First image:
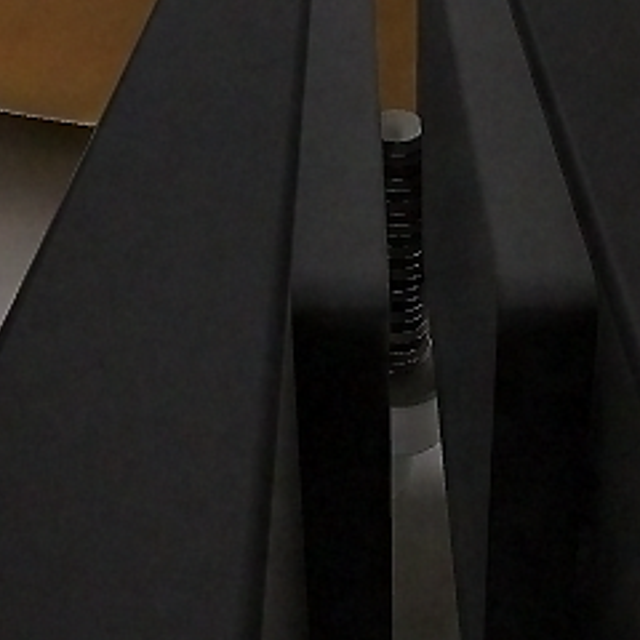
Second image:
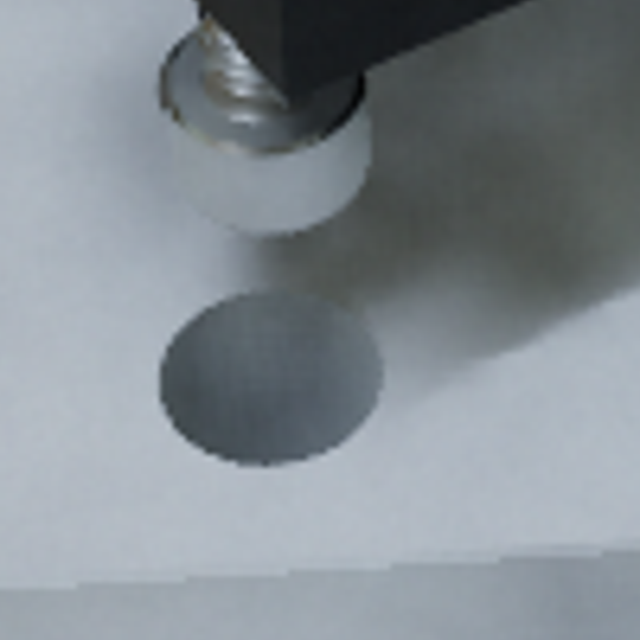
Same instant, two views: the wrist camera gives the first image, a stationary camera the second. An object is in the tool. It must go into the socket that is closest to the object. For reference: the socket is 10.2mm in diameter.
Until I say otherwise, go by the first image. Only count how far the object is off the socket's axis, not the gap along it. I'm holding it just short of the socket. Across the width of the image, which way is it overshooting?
To the right.

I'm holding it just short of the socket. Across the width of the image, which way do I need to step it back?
To the left.

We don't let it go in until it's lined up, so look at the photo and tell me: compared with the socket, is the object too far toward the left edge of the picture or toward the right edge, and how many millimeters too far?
Toward the right edge, 3.7 mm

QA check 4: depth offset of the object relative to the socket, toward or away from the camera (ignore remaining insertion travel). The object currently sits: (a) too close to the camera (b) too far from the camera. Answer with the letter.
a
